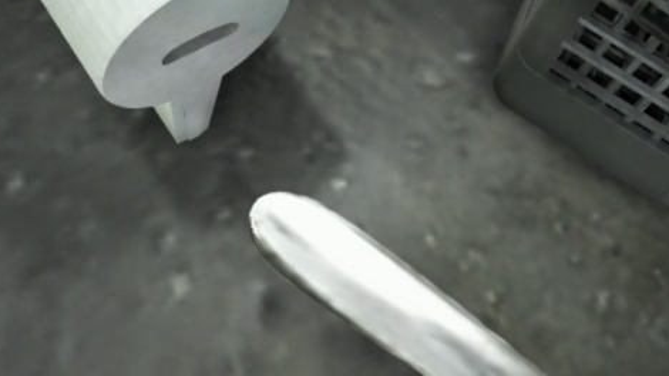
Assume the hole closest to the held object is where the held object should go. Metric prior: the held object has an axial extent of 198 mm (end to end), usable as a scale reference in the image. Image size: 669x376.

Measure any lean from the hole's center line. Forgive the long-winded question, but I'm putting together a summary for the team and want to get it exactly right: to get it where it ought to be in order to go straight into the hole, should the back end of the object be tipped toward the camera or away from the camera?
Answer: Toward
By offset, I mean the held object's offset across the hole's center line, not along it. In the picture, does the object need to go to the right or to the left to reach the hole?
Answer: It needs to go to the right.
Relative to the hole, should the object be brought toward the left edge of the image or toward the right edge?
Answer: It should be brought toward the right edge.
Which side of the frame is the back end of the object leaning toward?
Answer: Right
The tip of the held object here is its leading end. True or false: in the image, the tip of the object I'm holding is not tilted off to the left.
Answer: False
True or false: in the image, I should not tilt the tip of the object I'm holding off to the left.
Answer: True
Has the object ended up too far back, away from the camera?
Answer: No
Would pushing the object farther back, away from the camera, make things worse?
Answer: No
